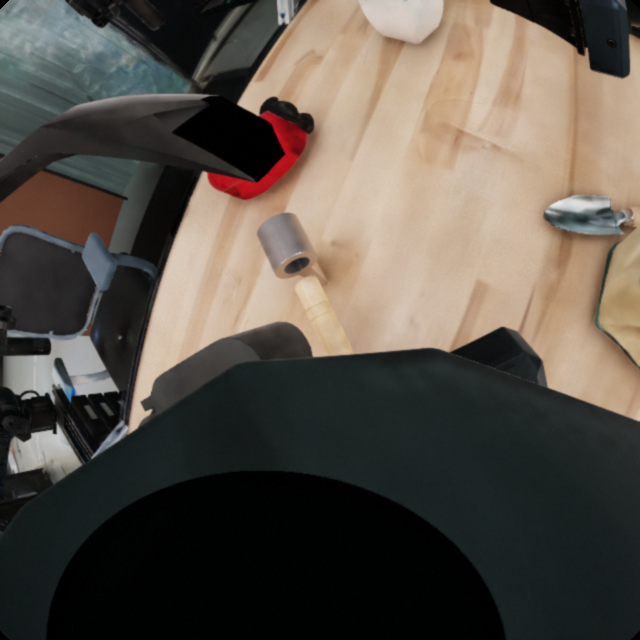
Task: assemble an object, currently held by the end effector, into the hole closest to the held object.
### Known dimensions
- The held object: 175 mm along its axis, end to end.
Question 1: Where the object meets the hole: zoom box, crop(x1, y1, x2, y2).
crop(220, 230, 360, 370)
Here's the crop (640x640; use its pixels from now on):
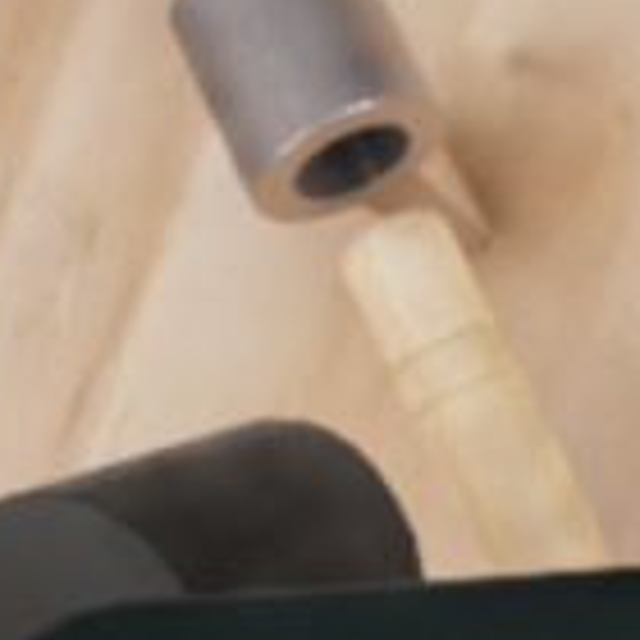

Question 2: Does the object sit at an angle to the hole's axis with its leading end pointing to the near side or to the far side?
Near side

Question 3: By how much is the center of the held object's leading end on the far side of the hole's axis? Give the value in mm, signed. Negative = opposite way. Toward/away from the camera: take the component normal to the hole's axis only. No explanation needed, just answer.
+12.7

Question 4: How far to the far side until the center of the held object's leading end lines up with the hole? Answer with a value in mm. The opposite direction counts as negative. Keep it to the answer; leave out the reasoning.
-12.7
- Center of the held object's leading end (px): (382, 224)
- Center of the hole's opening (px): (352, 163)
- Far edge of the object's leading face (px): (386, 232)
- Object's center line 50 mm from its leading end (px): (537, 532)
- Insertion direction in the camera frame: [-0.43, -0.87, 0.23]
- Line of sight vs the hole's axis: 66 deg
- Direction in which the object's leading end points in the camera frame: [-0.45, -0.89, 0.04]
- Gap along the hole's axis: 5.2 mm
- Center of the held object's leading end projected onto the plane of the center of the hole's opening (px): (368, 195)
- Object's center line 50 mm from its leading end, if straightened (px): (536, 529)
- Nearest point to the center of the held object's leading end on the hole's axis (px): (367, 193)
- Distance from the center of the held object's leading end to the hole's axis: 12.7 mm
